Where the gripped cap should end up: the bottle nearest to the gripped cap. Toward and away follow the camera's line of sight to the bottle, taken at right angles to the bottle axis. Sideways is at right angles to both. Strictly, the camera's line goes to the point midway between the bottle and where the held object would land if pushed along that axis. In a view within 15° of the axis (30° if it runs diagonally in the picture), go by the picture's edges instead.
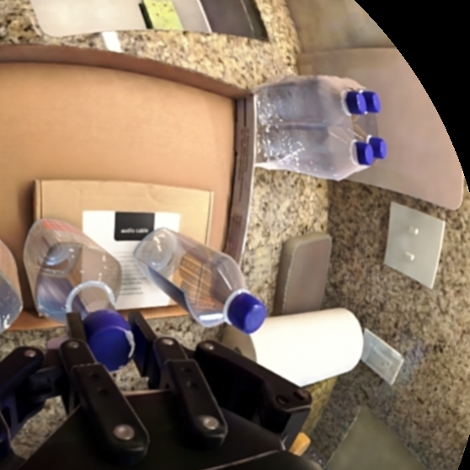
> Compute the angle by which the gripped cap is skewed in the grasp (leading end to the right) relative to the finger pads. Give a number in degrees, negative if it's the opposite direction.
-2
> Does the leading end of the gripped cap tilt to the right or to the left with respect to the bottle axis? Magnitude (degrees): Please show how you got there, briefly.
Leading end at (102, 332)
20 mm back along its center line: (110, 349)
If it were straight, that would be at (114, 351)
The difference has a component of 2.2 px to the left
At about 1.94 px/mm, that's 2.2 / 1.94 = 1.1 mm
Its rear end leans asin(1.1 / 20) = 3° that way, so its leading end points to the right
So: 3° right
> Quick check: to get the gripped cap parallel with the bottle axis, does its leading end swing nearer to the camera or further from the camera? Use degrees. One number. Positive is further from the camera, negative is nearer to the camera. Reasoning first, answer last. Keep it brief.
Leading end at (102, 332)
20 mm back along its center line: (110, 349)
If it were straight, that would be at (114, 351)
The difference has a component of 3.9 px nearer to the camera
At about 1.48 px/mm, that's 3.9 / 1.48 = 2.6 mm
Its rear end leans asin(2.6 / 20) = 7° that way, so its leading end points further from the camera
So: -7
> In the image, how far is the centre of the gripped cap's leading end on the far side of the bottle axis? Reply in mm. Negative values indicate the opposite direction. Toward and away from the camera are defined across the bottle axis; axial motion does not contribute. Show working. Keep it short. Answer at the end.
Leading end at (102, 332), bottle at (98, 317)
Gap along the axis ≈ 13.0 mm
Pushed straight on, it lands at (96, 321)
Its miss has a component of 1.9 px further from the camera
Scale that way ≈ 1.38 px/mm
Offset = 1.9 / 1.38 = 1.4 mm
So: 1.4
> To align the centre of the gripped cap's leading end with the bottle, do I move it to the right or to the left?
right
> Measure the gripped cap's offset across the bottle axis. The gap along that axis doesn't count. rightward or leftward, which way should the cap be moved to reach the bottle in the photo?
rightward
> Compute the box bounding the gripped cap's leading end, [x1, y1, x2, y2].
[77, 308, 127, 354]
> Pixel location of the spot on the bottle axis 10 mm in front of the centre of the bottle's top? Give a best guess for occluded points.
(103, 325)
